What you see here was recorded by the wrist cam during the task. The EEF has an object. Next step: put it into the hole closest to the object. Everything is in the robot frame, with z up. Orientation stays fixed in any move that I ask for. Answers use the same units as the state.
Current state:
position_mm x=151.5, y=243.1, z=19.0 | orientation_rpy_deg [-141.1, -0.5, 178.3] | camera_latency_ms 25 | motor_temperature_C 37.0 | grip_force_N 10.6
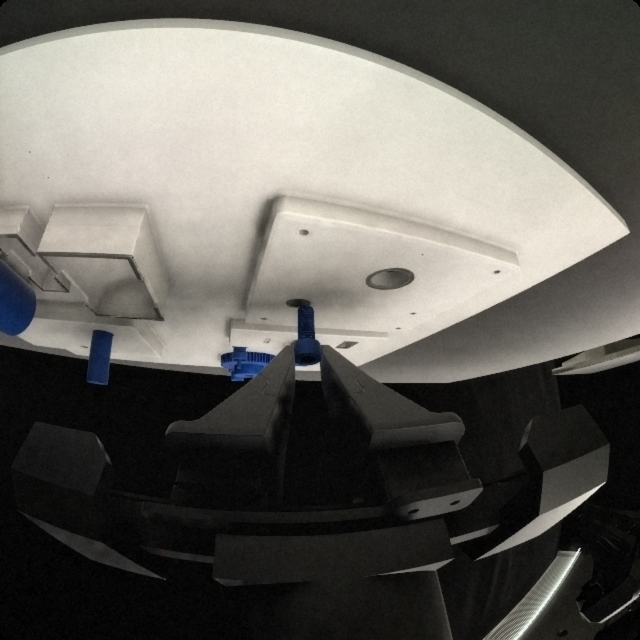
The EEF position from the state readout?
x=151.5, y=243.1, z=19.0
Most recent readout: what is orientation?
[-141.1, -0.5, 178.3]
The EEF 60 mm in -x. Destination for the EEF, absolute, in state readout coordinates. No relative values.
x=91.5, y=243.1, z=19.0
